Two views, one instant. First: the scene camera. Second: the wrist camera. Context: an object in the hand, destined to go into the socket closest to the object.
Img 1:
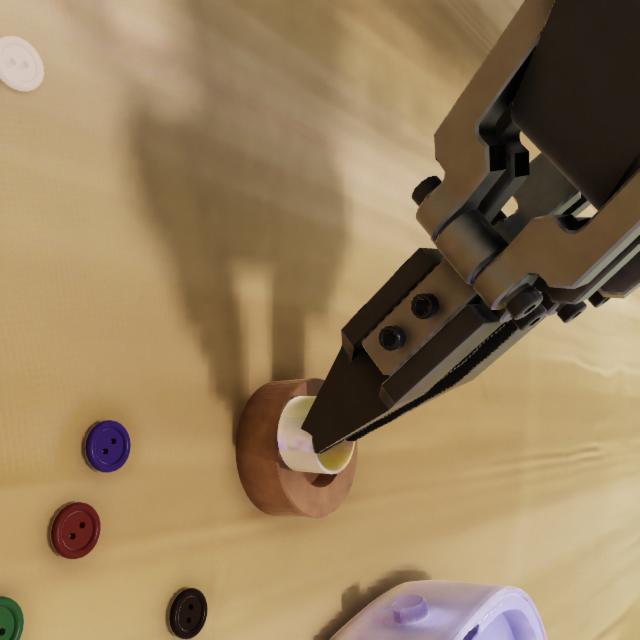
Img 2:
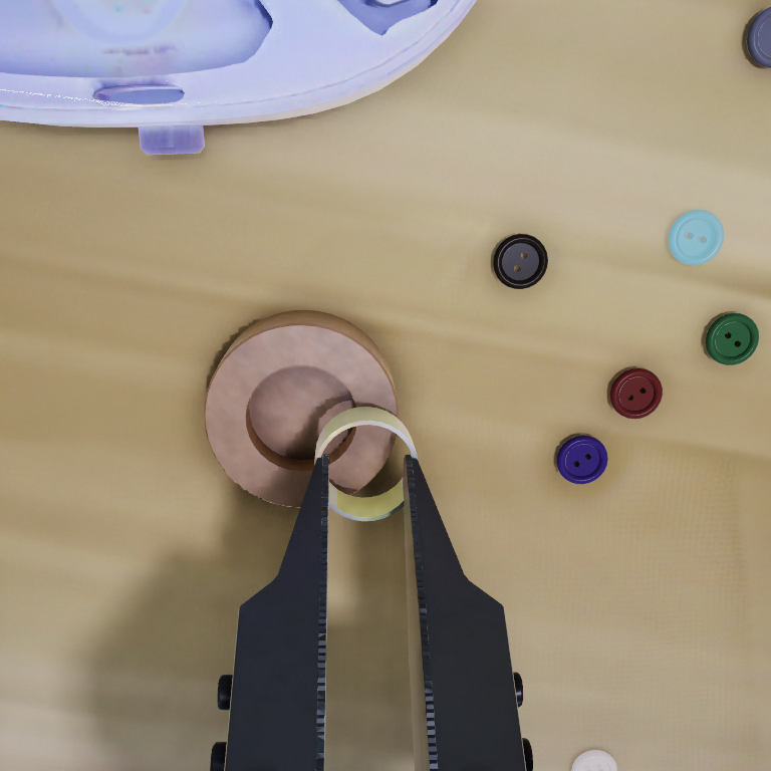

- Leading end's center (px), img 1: (300, 433)
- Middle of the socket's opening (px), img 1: (320, 446)
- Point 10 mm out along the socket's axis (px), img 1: (350, 446)
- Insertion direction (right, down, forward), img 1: [-0.81, 0.12, 0.57]
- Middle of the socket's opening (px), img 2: (301, 419)
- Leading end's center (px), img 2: (364, 454)
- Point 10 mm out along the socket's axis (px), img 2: (299, 435)
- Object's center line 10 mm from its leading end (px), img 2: (366, 470)
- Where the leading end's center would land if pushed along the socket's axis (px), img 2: (364, 448)
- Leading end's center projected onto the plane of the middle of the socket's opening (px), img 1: (290, 433)

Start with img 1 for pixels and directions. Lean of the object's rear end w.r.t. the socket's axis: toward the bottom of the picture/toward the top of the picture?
Down

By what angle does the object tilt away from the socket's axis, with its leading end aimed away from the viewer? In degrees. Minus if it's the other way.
0

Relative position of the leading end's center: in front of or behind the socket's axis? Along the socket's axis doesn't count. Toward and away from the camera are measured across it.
In front

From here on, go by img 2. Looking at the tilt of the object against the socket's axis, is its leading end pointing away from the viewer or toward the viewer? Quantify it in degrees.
Away, 4°

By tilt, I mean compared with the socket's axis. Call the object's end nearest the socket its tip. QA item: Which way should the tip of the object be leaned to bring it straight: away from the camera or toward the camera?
The tip should be leaned 4° toward the camera.
